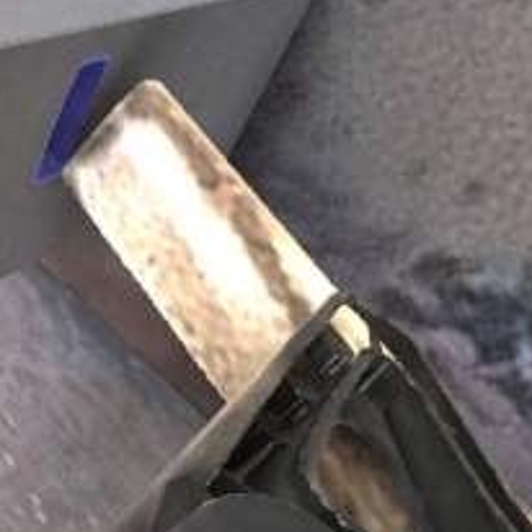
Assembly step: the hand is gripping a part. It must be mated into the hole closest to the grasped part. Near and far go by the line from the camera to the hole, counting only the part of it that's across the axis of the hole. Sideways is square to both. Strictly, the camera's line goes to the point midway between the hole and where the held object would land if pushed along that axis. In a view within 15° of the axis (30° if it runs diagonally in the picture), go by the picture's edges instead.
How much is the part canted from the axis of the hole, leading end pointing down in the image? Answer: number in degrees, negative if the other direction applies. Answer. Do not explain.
-10

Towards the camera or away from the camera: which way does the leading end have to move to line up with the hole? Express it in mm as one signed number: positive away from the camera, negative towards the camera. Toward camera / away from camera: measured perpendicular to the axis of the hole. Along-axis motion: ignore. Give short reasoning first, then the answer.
Leading end at (107, 128), hole at (69, 122)
Gap along the axis ≈ 3.6 mm
Pushed straight in, it lands at (92, 115)
Its miss has a component of 12.9 px away from the camera
Scale that way ≈ 2.86 px/mm
Offset = 12.9 / 2.86 = 4.5 mm
Final answer: -4.5

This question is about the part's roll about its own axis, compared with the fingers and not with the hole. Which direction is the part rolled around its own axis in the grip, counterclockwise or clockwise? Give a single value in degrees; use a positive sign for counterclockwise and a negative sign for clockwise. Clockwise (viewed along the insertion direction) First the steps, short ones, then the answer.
Across its leading end, its midline runs from (66, 175) to (151, 79)
Square in the fingers, that would run from (71, 175) to (146, 78)
So it's rolled about 7° clockwise
Final answer: -7

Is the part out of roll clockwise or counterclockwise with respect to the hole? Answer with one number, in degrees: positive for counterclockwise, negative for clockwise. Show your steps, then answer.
Across its leading end, its midline runs from (66, 175) to (151, 79)
Matched to the hole, that would run from (80, 173) to (138, 79)
So it's rolled about 18° clockwise
Final answer: -18
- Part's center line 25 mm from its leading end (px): (203, 250)
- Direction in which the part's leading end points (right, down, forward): [-0.58, -0.70, 0.42]
